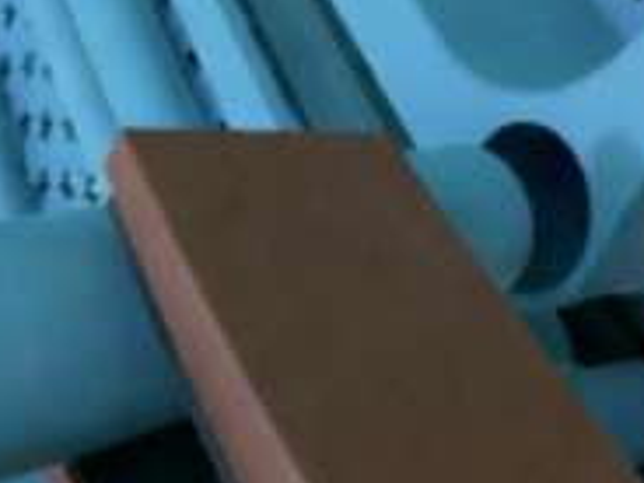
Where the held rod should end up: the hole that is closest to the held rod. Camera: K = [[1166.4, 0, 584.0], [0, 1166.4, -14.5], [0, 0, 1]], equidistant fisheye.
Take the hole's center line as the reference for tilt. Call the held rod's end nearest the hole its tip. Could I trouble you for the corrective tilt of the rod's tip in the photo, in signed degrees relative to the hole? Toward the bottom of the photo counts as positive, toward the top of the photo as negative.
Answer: +8.5°
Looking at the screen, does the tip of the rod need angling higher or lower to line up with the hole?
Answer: Lower
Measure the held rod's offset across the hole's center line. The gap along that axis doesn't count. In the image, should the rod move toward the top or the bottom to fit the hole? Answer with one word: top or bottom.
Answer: top
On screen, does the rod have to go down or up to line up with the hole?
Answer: Up
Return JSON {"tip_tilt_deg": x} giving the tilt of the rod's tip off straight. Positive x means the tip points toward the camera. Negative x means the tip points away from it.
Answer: {"tip_tilt_deg": -6.5}
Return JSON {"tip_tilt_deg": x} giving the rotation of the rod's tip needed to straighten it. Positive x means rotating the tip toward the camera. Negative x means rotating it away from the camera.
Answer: {"tip_tilt_deg": 6.5}
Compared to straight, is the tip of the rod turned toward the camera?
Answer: No
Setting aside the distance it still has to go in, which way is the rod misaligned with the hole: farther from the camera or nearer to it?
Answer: Farther
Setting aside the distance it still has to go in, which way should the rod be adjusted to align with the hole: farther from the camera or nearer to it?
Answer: Nearer
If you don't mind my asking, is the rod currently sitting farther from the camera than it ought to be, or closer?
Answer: farther
